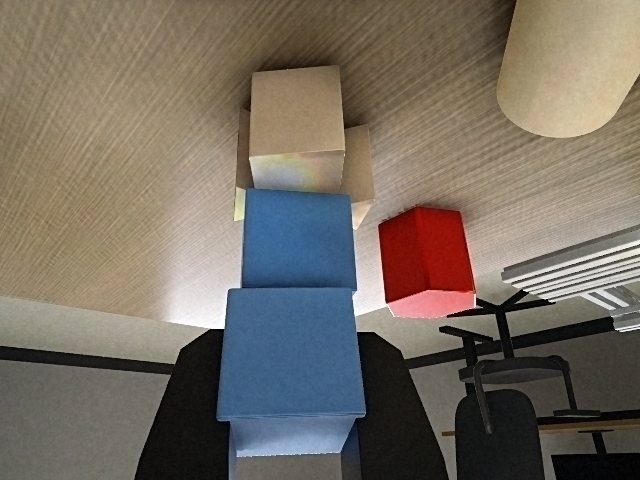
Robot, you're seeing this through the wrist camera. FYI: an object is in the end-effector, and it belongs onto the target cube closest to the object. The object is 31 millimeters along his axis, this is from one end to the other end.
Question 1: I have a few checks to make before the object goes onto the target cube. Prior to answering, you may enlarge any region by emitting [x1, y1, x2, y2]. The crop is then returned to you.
[170, 210, 440, 480]
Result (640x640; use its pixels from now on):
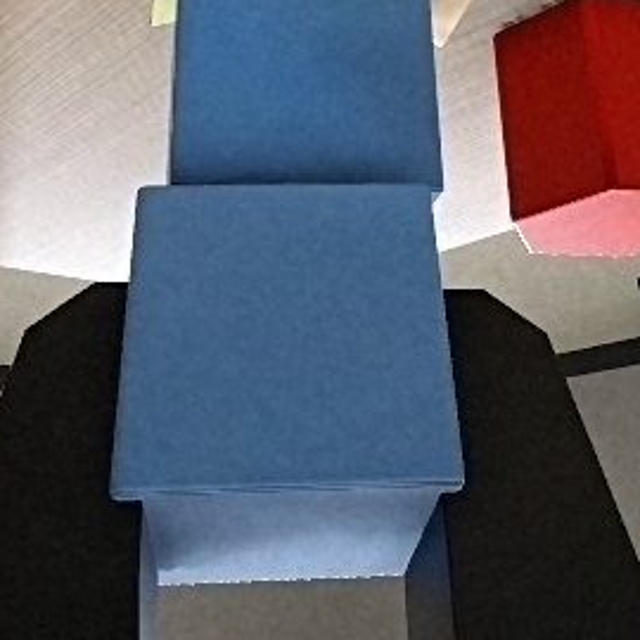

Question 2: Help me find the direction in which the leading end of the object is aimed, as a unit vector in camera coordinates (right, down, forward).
[-0.05, -0.77, 0.64]

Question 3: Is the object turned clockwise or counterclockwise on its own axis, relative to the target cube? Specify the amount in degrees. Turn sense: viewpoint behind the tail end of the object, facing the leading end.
Counterclockwise, 6°

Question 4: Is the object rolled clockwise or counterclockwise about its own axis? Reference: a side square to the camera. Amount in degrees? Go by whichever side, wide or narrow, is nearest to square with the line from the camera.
Clockwise, 1°

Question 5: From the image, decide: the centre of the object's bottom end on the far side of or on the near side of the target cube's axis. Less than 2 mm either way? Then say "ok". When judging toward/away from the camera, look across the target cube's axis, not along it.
Near side

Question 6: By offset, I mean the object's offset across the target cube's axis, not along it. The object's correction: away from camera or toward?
Away from the camera.

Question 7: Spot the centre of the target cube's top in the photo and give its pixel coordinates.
[293, 228]

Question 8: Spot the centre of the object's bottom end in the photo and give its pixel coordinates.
[283, 253]

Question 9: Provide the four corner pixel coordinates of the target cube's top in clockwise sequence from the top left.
[168, 181], [447, 191], [390, 264], [161, 259]

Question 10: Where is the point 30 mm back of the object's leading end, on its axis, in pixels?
[286, 530]

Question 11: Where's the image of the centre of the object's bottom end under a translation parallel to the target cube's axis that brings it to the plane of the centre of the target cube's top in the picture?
[283, 210]

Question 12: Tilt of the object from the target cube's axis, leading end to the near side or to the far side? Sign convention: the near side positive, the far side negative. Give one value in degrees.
-14

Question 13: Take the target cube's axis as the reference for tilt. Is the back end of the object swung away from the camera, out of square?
No
